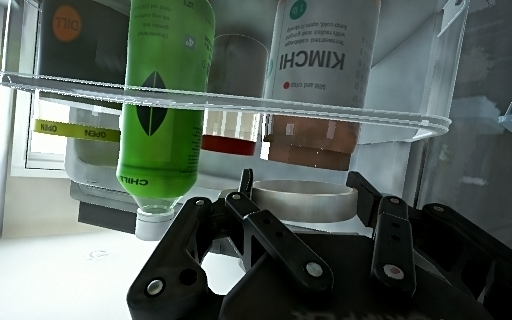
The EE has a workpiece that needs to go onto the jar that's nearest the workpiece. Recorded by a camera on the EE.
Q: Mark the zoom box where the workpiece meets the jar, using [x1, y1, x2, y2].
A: [230, 100, 420, 290]
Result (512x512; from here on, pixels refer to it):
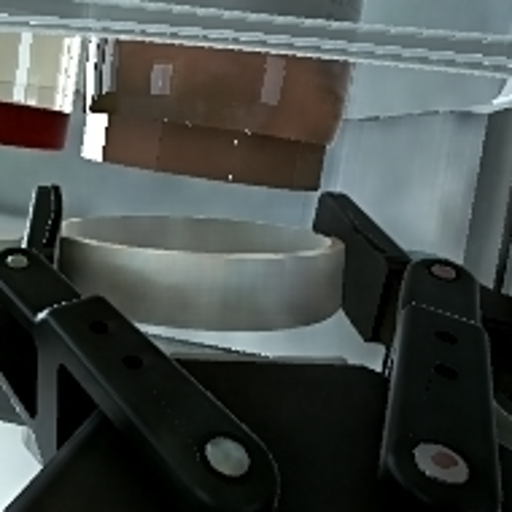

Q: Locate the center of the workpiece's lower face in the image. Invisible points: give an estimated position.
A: (190, 230)

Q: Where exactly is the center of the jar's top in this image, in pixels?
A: (195, 172)

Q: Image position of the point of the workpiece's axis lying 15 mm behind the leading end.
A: (188, 286)

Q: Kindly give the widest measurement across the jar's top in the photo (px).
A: 237 px

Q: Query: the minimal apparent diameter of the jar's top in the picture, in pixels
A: 10 px

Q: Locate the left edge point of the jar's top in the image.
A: (84, 155)

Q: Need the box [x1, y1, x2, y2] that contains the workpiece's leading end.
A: [51, 214, 344, 256]

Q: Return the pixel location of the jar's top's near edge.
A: (194, 177)

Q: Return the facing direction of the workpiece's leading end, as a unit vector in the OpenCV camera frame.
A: [0.03, -1.00, -0.02]

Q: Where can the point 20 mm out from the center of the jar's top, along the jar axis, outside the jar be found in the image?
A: (185, 239)

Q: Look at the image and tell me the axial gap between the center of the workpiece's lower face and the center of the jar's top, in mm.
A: 15 mm

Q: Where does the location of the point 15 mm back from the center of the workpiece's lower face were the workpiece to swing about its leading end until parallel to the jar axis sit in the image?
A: (182, 285)

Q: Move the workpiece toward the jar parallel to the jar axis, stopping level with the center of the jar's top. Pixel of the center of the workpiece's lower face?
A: (198, 175)

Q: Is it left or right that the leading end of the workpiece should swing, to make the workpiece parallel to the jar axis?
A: Right

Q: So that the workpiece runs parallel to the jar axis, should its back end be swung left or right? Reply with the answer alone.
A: Left

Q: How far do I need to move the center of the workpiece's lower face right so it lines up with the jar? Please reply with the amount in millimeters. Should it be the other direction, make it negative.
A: -1
